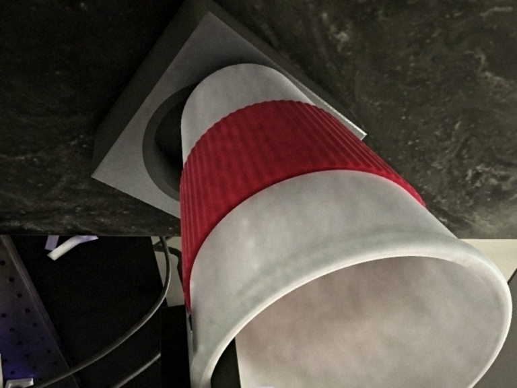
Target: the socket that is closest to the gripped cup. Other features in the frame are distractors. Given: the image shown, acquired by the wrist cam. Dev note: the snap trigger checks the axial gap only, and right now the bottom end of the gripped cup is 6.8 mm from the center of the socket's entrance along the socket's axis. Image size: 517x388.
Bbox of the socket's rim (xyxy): [152, 89, 277, 200]

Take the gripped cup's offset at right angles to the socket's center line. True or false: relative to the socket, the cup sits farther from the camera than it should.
False

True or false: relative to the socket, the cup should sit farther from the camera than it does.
True
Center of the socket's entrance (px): x=217, y=149
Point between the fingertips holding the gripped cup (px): x=198, y=326
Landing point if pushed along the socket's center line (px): x=240, y=118
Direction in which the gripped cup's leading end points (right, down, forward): [-0.22, -0.54, 0.81]
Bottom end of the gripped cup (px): x=243, y=124

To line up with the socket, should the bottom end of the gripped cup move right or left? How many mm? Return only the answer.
Left, 18.8 mm

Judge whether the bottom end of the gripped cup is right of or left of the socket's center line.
Right

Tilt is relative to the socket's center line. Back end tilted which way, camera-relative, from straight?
Toward the camera.

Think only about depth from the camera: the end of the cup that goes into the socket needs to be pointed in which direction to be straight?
Toward the camera
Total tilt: 2°
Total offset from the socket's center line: 23.0 mm
